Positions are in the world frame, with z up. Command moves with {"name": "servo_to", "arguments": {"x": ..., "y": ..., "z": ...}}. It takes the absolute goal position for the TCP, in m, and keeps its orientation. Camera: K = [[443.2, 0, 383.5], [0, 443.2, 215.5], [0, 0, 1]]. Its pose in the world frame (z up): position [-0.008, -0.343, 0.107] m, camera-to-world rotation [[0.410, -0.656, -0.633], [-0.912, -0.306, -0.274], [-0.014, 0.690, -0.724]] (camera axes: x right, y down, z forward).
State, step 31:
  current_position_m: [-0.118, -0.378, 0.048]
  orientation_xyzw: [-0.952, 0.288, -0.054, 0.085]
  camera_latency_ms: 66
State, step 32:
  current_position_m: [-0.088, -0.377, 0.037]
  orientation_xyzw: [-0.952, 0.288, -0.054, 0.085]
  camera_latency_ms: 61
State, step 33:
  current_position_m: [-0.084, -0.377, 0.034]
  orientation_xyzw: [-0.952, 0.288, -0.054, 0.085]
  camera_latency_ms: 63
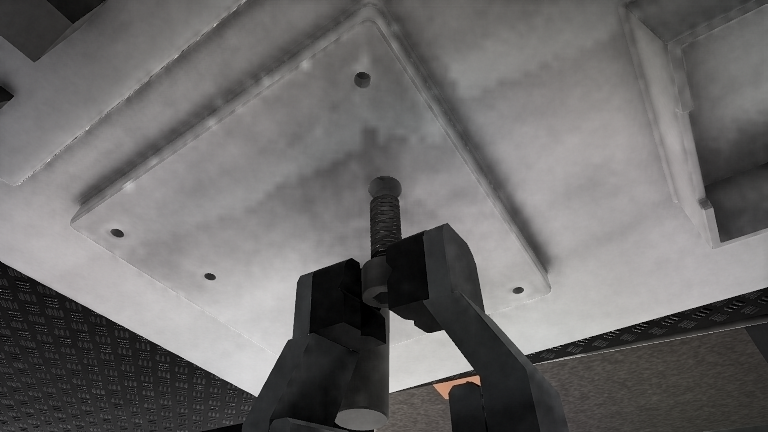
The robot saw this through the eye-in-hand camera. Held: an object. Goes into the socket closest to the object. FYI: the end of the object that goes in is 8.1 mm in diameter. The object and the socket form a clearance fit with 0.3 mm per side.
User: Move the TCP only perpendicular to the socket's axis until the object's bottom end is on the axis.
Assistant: {"name": "servo_to", "arguments": {"x": -0.081, "y": -0.376, "z": 0.034}}
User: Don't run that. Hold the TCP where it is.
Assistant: {"name": "servo_to", "arguments": {"x": -0.084, "y": -0.377, "z": 0.034}}
